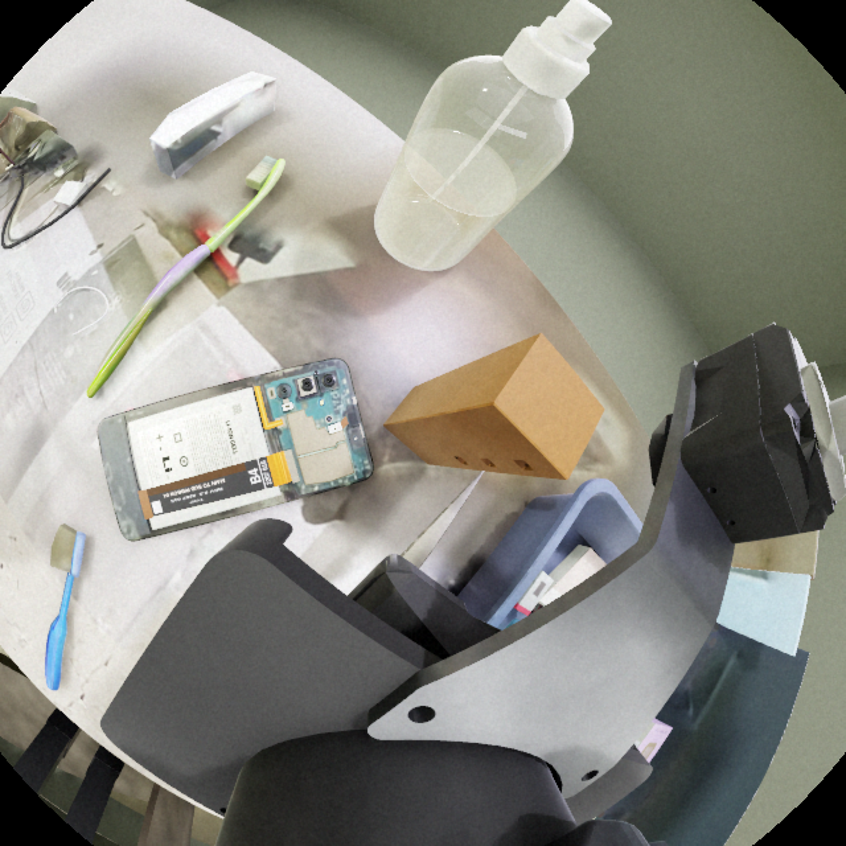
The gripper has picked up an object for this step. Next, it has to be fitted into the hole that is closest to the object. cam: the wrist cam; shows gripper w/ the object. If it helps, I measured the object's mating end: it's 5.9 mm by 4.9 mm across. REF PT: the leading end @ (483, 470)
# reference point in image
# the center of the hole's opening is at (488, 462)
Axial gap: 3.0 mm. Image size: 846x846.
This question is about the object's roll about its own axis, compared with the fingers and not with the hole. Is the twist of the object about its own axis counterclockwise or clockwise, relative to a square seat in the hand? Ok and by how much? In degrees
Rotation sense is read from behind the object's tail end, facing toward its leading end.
Hard to tell from this view: probably between 2 degrees counterclockwise and 47 degrees counterclockwise. A closer look or another angle would help.
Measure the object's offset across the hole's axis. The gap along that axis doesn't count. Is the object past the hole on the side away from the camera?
Yes
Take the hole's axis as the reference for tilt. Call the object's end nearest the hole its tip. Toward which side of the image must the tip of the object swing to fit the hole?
Left
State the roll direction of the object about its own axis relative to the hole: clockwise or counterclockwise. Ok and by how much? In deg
Unclear from this view: probably between 11 degrees clockwise and 35 degrees counterclockwise. I'd look again from closer, or from another side.
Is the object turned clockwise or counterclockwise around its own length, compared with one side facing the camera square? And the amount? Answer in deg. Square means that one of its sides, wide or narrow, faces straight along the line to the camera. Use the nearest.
Can't tell exactly from this view: probably between 21 degrees clockwise and 24 degrees counterclockwise. A closer look or another angle would help.
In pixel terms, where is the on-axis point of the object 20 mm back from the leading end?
(454, 507)
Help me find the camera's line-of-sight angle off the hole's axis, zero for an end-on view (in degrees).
73
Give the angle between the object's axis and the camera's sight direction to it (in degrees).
75
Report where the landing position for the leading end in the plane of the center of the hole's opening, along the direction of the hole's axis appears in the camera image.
(487, 465)
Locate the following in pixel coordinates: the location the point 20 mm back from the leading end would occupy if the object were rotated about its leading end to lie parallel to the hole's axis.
(456, 509)
